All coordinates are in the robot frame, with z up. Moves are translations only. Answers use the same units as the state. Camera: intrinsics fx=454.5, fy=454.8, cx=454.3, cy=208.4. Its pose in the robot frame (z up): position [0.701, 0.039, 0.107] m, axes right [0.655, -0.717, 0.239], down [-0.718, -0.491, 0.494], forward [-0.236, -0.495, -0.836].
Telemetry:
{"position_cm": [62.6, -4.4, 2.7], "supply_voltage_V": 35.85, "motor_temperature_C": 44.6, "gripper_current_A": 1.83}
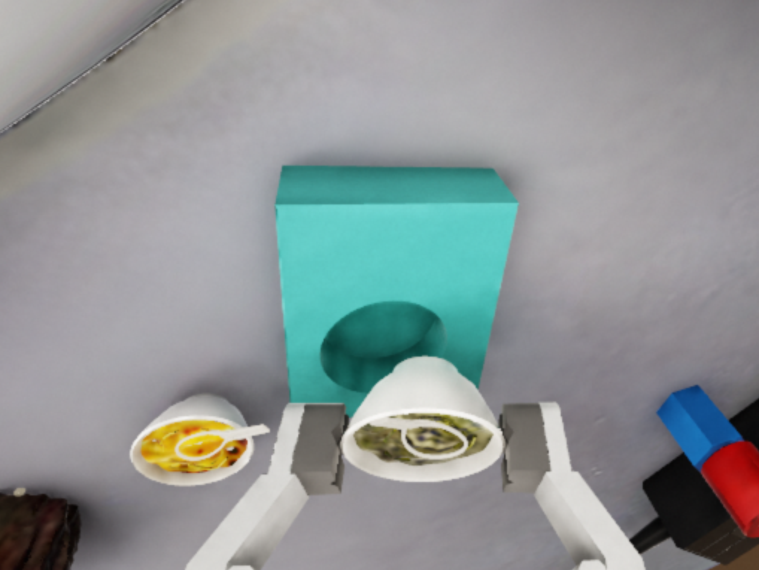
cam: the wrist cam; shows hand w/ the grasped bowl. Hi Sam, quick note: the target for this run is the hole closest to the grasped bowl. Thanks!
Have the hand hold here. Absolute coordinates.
[62.6, -4.4, 2.7]
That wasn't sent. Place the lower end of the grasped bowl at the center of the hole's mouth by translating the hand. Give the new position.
[61.5, -4.0, 0.9]
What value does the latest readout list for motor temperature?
44.6 C
